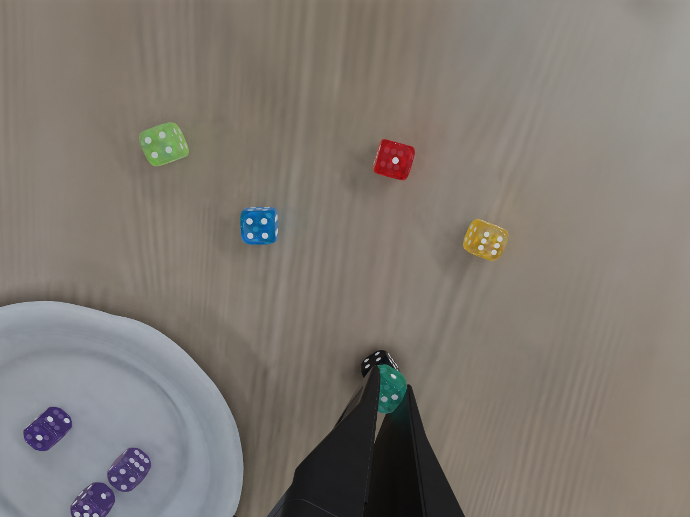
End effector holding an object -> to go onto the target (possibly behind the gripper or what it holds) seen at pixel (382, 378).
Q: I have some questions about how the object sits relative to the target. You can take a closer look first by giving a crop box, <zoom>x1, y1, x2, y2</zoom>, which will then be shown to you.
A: <zoom>340, 320, 440, 420</zoom>
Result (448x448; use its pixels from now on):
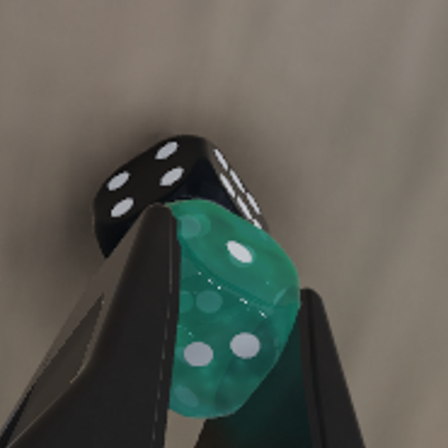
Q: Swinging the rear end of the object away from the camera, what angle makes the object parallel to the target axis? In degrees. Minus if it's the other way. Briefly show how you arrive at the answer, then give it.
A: If it were straight, the object would be seen about 29° from end-on
It's seen about 33° from end-on
Its rear end leans 33 - 29 = 4° away from the camera, so its leading end points towards the camera
So: -4
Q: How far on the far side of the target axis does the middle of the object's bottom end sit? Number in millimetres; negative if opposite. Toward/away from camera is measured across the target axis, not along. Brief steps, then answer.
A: Leading end at (198, 264), target at (189, 263)
Gap along the axis ≈ 9.4 mm
Pushed straight on, it lands at (189, 217)
Its miss has a component of 45.7 px towards the camera
Scale that way ≈ 9.23 px/mm
Offset = 45.7 / 9.23 = 5.0 mm
So: -5.0
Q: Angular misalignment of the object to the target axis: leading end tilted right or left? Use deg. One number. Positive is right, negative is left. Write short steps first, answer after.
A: Leading end at (198, 264)
10 mm back along its center line: (198, 327)
If it were straight, that would be at (209, 317)
The difference has a component of 12.2 px left
At about 11.21 px/mm, that's 12.2 / 11.21 = 1.1 mm
Its rear end leans asin(1.1 / 10) = 6° that way, so its leading end points right
So: 6
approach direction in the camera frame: [-0.02, -0.25, 0.97]
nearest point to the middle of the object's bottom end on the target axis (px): (198, 312)
